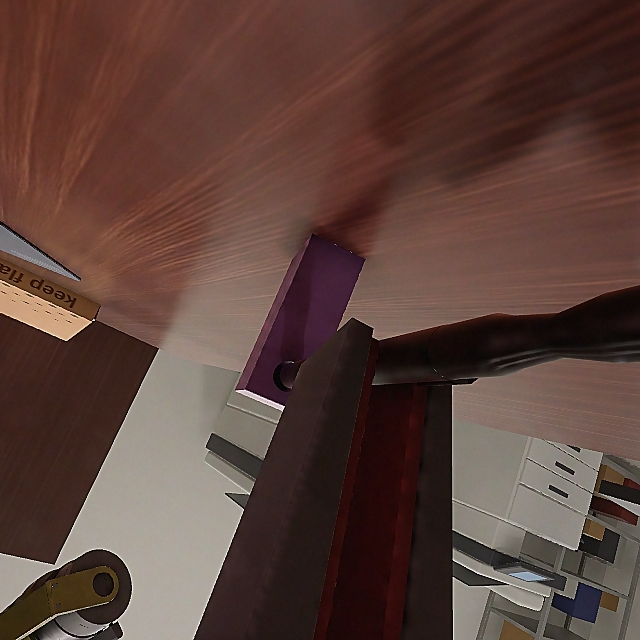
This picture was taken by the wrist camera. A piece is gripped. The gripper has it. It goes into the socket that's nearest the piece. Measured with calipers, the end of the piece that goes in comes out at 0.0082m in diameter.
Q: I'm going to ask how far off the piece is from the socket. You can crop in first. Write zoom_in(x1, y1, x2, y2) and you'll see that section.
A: zoom_in(240, 330, 340, 430)
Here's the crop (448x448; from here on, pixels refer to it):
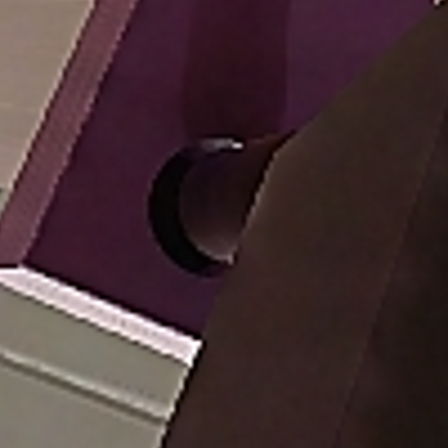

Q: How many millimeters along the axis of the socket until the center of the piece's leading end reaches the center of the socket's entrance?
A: Unclear from nearly end-on: probably 0 to 16 mm. A side view would help.
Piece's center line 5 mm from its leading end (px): (250, 201)
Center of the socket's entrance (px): (217, 208)
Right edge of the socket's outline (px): (285, 209)
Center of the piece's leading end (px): (229, 204)
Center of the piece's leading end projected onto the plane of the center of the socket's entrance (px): (220, 206)
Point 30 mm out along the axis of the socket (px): (311, 190)
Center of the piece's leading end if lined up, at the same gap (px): (226, 206)

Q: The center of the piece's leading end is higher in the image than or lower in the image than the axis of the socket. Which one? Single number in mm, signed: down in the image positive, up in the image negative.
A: -0.1
